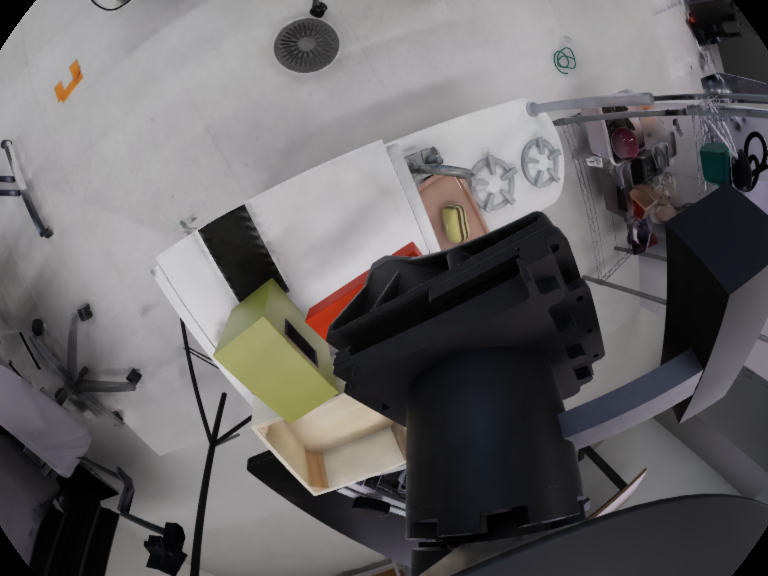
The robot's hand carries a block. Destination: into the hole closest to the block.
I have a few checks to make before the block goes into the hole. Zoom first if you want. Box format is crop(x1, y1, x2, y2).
crop(250, 290, 350, 390)
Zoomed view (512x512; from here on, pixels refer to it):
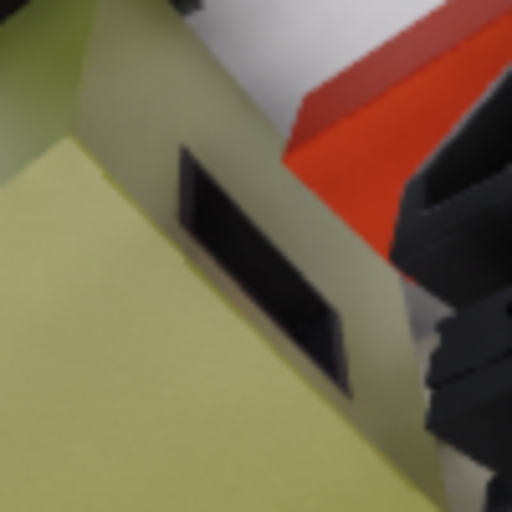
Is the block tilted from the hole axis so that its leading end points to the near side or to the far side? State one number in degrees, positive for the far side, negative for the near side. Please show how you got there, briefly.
If it were straight, the block would be seen about 77° from end-on
It's seen about 58° from end-on
Its back end leans 77 - 58 = 19° to the near side, so its leading end points to the far side
So: 19
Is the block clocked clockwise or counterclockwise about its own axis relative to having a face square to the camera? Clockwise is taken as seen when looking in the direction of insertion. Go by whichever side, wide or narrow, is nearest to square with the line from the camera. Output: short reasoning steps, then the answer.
Across its leading end, its midline runs from (290,127) to (419,252)
Square to the camera, that would run from (305,108) to (407,273)
So it's rolled about 26° counterclockwise
So: Counterclockwise
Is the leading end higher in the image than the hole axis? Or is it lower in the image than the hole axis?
Higher
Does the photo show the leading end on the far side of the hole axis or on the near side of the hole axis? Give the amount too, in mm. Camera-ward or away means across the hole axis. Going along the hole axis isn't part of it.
Unclear from this view: probably between 9.0 mm to the near side and 2.0 mm to the far side. I'd look again from closer, or from another side.
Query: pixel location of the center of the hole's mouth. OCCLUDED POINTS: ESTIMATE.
(264,271)
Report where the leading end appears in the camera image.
(355,191)
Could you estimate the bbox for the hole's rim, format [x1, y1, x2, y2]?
[191, 161, 338, 382]
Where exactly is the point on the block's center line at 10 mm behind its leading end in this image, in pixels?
(407,159)
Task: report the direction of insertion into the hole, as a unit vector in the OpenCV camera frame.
[-0.81, 0.58, -0.01]
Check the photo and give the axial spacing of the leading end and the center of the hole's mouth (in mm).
19.3 mm
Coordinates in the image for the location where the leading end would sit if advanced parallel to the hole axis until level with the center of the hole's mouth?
(251,265)
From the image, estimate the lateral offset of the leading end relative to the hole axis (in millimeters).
3.7 mm
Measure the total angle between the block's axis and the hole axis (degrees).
19°
